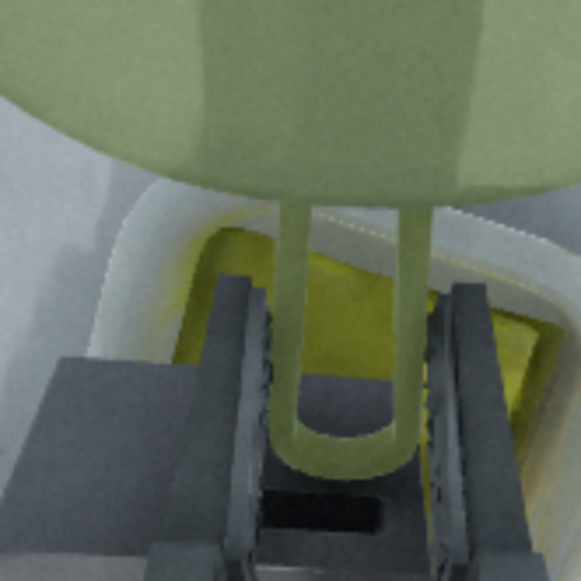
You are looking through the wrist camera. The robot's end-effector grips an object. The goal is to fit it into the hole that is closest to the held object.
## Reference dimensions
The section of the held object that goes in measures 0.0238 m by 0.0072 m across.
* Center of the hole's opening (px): [307, 510]
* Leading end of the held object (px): [342, 467]
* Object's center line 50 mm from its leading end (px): [353, 209]
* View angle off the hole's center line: 41.7°
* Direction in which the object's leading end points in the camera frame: [-0.04, 0.71, 0.70]
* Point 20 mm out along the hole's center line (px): [317, 416]
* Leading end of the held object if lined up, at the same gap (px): [308, 502]
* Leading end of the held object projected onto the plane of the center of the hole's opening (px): [341, 475]

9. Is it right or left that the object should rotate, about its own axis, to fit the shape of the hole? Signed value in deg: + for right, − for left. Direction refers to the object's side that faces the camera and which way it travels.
0.8

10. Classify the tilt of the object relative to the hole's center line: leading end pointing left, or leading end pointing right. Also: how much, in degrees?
Right, 3.6°

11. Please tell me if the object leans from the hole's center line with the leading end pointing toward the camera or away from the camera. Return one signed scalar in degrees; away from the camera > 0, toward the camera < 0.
5.9

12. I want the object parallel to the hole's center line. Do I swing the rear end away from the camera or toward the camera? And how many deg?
Away, 5.9°

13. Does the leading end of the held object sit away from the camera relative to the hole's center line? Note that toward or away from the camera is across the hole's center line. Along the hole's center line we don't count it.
Yes

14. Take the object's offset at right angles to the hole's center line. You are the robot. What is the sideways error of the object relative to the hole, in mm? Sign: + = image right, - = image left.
+4.7 mm
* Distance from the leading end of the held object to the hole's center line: 9.8 mm
